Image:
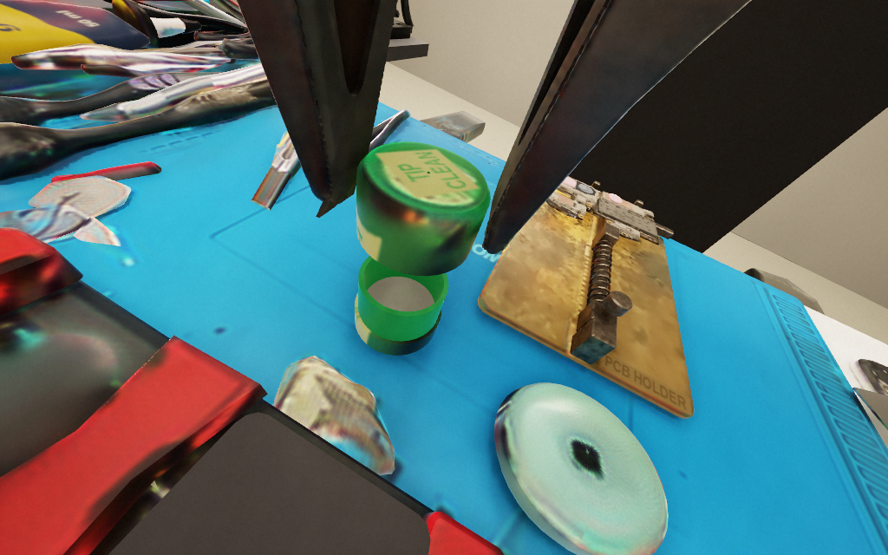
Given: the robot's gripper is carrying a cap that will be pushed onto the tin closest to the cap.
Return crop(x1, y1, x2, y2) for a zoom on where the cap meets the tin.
crop(280, 130, 550, 400)
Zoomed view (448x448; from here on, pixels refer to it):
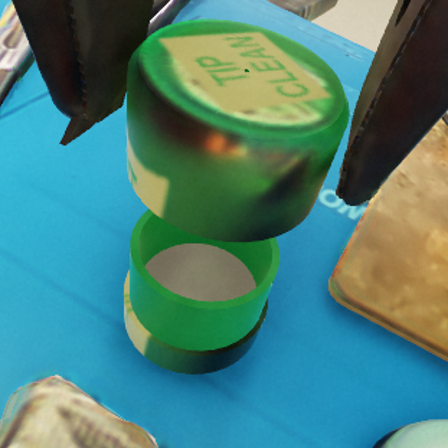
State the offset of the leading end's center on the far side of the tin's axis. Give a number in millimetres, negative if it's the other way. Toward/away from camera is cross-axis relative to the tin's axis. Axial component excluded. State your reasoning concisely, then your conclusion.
Leading end at (226, 168), tin at (207, 245)
Gap along the axis ≈ 15.3 mm
Pushed straight on, it lands at (212, 233)
Its miss has a component of 13.2 px further from the camera
Scale that way ≈ 4.19 px/mm
Offset = 13.2 / 4.19 = 3.2 mm
Answer: 3.2
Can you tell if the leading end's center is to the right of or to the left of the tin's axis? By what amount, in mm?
0.4 mm right
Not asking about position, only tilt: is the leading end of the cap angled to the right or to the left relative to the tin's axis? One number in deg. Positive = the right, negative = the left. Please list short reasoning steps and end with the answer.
Leading end at (226, 168)
10 mm back along its center line: (237, 115)
If it were straight, that would be at (237, 114)
The difference has a component of 0.0 px to the right
At about 7.15 px/mm, that's 0.0 / 7.15 = 0.0 mm
Its top leans asin(0.0 / 10) = 0° that way
Answer: 0
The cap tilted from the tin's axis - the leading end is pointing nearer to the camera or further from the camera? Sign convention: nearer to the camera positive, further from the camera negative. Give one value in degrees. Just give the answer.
-1
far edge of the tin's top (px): (218, 195)
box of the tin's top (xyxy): [130, 193, 279, 308]
